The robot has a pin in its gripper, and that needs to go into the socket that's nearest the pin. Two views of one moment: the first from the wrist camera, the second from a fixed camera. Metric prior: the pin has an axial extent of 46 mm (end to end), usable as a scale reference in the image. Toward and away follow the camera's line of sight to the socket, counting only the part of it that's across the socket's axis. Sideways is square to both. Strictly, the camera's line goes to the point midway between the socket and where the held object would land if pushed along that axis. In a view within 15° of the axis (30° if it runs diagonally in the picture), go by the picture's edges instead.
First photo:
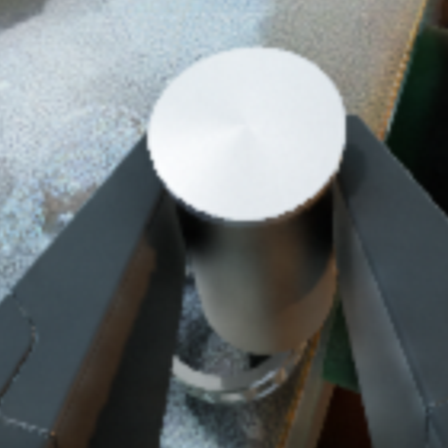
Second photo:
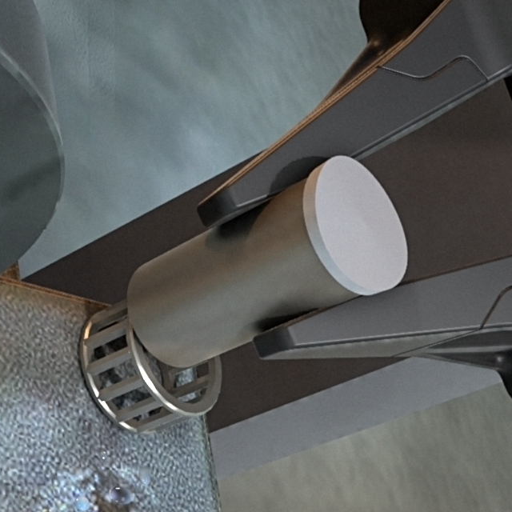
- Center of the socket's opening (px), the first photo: (225, 301)
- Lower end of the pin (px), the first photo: (267, 286)
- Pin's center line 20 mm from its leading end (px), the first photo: (260, 227)
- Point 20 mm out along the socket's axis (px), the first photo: (212, 267)
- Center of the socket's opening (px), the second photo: (178, 350)
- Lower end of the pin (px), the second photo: (168, 315)
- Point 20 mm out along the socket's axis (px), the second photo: (265, 312)
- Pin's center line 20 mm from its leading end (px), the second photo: (246, 278)
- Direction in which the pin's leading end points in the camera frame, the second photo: [-0.73, 0.22, 0.65]
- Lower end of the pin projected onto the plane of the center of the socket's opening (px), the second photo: (160, 319)
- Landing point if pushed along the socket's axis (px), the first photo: (268, 289)
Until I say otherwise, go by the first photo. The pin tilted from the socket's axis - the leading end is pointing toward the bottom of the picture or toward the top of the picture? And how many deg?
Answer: 8° down
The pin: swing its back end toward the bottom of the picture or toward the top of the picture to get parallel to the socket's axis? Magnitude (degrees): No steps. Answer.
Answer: 8° down
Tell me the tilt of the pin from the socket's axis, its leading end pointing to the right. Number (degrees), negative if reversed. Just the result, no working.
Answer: +1
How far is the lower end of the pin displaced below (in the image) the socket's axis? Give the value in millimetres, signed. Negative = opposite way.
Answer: -1.8
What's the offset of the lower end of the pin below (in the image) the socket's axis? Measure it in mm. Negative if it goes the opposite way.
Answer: -1.8
